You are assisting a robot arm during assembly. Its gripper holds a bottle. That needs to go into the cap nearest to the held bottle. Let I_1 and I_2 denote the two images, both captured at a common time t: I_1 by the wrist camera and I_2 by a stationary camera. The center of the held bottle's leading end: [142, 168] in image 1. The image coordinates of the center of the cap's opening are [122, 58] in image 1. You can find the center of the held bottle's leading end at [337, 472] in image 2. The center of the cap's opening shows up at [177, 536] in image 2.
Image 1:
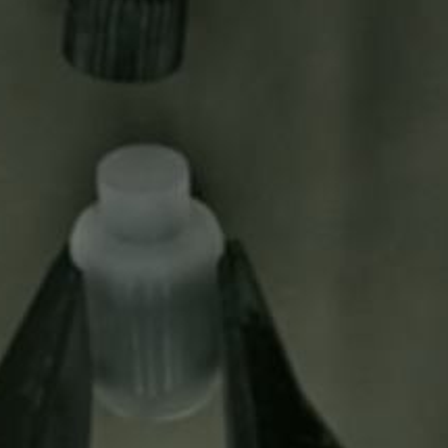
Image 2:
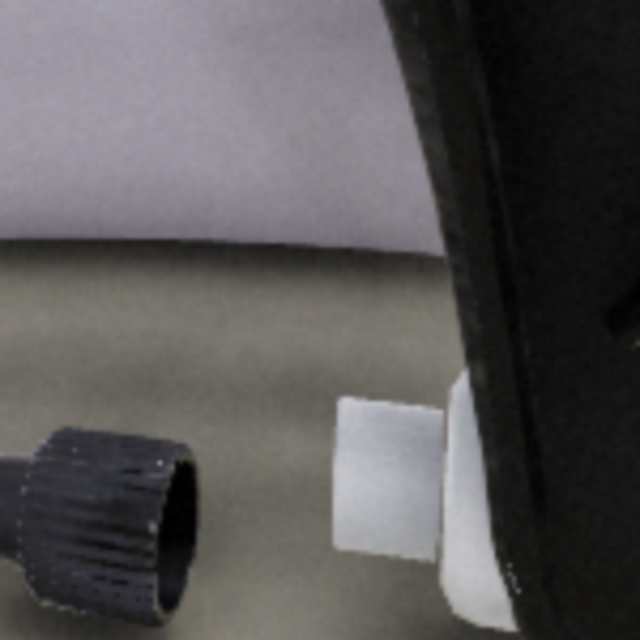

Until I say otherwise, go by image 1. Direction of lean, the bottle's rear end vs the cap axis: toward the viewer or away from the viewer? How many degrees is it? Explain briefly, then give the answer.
Leading end at [142, 168]
30 mm back along its center line: [151, 334]
If it were straight, that would be at [124, 333]
The difference has a component of 1.2 px away from the viewer
At about 4.54 px/mm, that's 1.2 / 4.54 = 0.3 mm
Its rear end leans asin(0.3 / 30) = 1° that way, so its leading end points toward the viewer
=> 1° away

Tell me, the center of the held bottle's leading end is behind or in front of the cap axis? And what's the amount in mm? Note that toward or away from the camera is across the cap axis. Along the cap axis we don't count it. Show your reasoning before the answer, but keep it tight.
Image 1: leading end at [142, 168], cap at [122, 58]
Image 2: leading end at [337, 472], cap at [177, 536]
Let g be the gap along the axis, d the offset away from image 1's camera, and s the offset to the right in image 1
s ≈ 4.1 mm
In image 1 it looks 14.1 mm out along the axis: 0.9 g - 0.44 d + 0.01 s = 14.1
In image 2 it looks -7.5 mm across the axis (down is positive): 0.75 d - 0.67 s = -7.5
Solving: g = 12.5 mm, d = -6.3 mm
=> 6.3 mm in front

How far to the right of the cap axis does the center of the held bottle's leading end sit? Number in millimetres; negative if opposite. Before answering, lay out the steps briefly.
Leading end at [142, 168], cap at [122, 58]
Gap along the axis ≈ 12.5 mm
Pushed straight in, it lands at [152, 84]
Its miss has a component of 32.5 px to the right
Scale that way ≈ 7.86 px/mm
Offset = 32.5 / 7.86 = 4.1 mm
=> 4.1

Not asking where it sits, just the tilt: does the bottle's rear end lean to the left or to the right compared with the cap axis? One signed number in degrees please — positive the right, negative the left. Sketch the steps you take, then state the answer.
Leading end at [142, 168]
30 mm back along its center line: [151, 334]
If it were straight, that would be at [124, 333]
The difference has a component of 27.4 px to the right
At about 6.71 px/mm, that's 27.4 / 6.71 = 4.1 mm
Its rear end leans asin(4.1 / 30) = 8° that way, so its leading end points to the left
=> 8
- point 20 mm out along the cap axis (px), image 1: [110, 184]
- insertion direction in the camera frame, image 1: [0.11, -0.91, -0.39]
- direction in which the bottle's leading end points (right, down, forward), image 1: [-0.03, -0.91, -0.40]
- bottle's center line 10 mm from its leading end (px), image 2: [461, 489]
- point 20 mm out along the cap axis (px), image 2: [416, 587]
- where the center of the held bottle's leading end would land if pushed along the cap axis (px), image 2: [185, 444]

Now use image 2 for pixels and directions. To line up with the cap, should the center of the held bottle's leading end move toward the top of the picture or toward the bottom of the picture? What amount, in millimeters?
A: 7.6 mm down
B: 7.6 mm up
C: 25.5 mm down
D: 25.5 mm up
A
